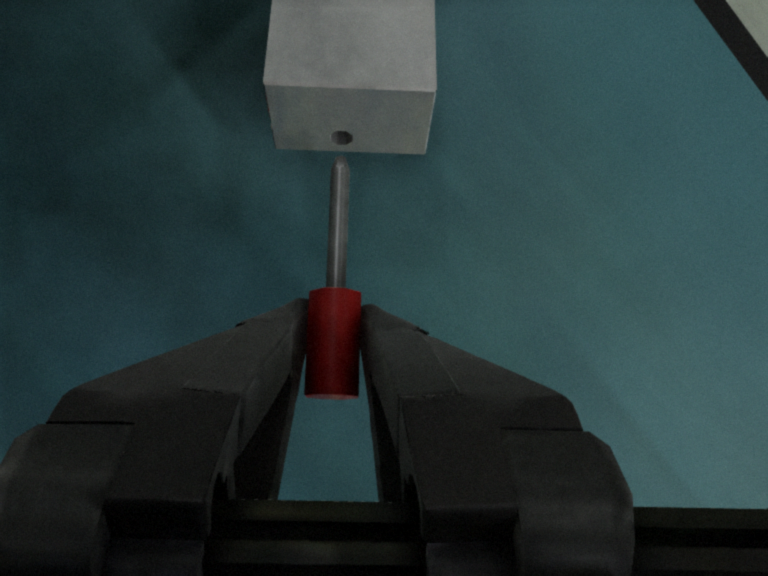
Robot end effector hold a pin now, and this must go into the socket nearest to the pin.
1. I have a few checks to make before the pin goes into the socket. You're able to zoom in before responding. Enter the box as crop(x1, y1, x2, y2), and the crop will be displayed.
crop(240, 60, 460, 280)
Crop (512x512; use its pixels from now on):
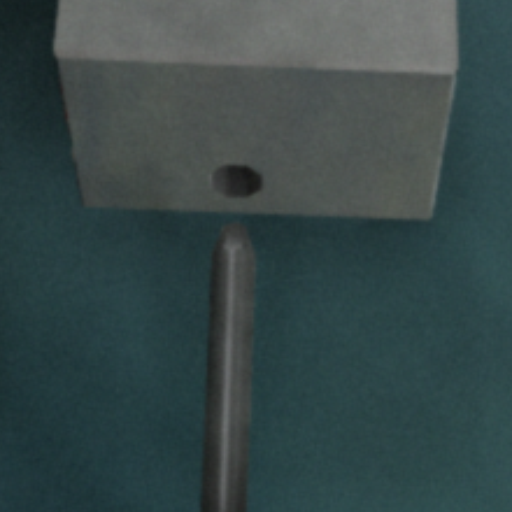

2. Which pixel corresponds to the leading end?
(234, 226)

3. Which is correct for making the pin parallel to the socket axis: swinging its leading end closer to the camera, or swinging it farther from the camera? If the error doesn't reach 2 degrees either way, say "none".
Farther

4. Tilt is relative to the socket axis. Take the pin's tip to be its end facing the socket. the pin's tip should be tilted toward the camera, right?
no

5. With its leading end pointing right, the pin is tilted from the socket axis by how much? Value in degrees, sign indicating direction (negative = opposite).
-1

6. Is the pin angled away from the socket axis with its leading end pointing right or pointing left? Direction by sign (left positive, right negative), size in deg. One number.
1

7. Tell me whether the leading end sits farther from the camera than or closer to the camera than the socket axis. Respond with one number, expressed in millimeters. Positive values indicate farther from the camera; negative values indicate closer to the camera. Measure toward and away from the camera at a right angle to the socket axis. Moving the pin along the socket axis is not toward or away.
-6.9

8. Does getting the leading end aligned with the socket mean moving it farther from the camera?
Yes

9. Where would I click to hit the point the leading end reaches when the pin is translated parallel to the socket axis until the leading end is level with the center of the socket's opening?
(238, 145)

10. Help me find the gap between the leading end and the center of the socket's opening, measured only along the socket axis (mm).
11.4 mm

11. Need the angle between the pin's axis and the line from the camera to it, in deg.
64 degrees

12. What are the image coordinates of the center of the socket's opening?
(236, 181)
